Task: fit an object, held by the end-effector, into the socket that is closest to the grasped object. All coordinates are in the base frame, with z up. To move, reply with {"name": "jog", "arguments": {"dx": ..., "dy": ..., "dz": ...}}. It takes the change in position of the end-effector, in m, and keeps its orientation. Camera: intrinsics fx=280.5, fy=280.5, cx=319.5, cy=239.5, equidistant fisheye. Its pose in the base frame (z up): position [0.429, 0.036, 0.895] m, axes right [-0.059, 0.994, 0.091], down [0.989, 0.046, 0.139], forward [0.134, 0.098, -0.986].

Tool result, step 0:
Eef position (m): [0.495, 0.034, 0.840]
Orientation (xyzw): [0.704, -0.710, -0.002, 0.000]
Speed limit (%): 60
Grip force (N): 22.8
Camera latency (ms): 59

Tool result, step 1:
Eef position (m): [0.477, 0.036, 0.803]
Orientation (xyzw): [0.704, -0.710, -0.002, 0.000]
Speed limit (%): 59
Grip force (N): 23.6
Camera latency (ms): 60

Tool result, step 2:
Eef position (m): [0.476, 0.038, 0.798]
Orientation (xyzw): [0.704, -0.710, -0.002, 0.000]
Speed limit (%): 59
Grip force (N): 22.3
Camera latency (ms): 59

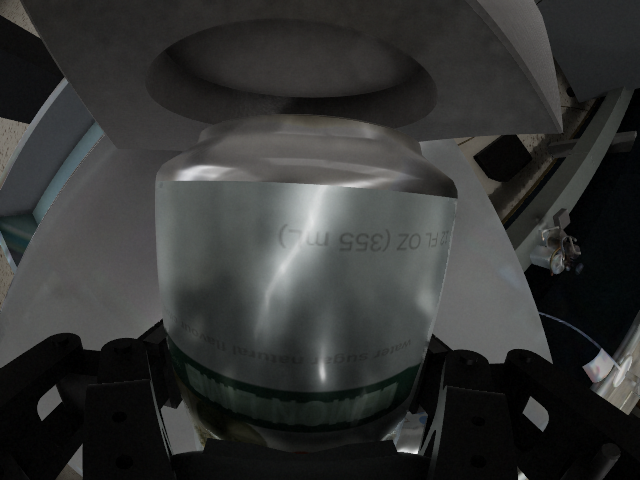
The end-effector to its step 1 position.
{"name": "jog", "arguments": {"dx": 0.001, "dy": -0.002, "dz": 0.005}}
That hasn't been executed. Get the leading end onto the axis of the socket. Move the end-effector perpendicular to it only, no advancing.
{"name": "jog", "arguments": {"dx": 0.000, "dy": -0.005, "dz": -0.001}}
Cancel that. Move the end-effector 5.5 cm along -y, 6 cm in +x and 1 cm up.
{"name": "jog", "arguments": {"dx": 0.060, "dy": -0.055, "dz": 0.010}}
